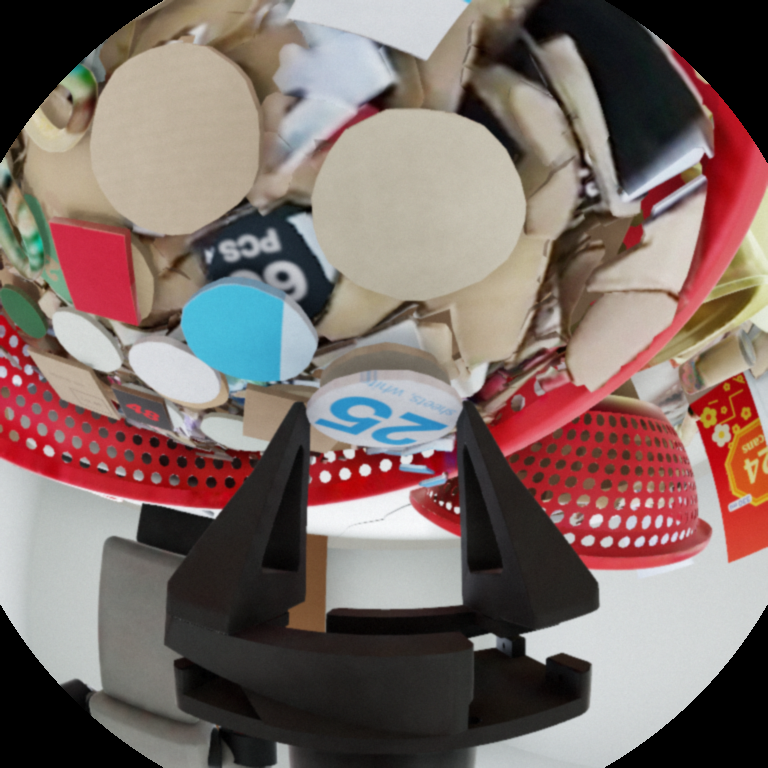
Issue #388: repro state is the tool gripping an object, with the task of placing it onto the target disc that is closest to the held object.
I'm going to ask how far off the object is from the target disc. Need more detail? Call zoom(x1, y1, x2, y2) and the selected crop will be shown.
zoom(210, 230, 510, 530)
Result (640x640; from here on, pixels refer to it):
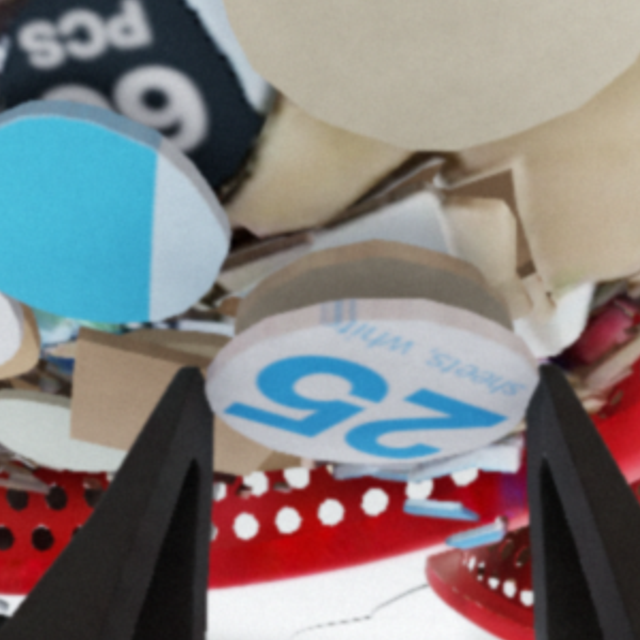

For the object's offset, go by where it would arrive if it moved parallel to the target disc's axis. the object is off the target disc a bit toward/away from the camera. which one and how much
toward, 7 mm

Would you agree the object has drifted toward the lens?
Yes

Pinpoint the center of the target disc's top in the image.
(373, 349)

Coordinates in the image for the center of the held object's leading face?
(372, 389)

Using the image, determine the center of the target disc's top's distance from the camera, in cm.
12.9 cm

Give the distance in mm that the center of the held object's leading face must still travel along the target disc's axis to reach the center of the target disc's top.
13 mm

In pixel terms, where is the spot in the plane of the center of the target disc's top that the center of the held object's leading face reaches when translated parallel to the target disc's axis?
(371, 330)

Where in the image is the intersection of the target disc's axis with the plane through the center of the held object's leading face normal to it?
(373, 406)
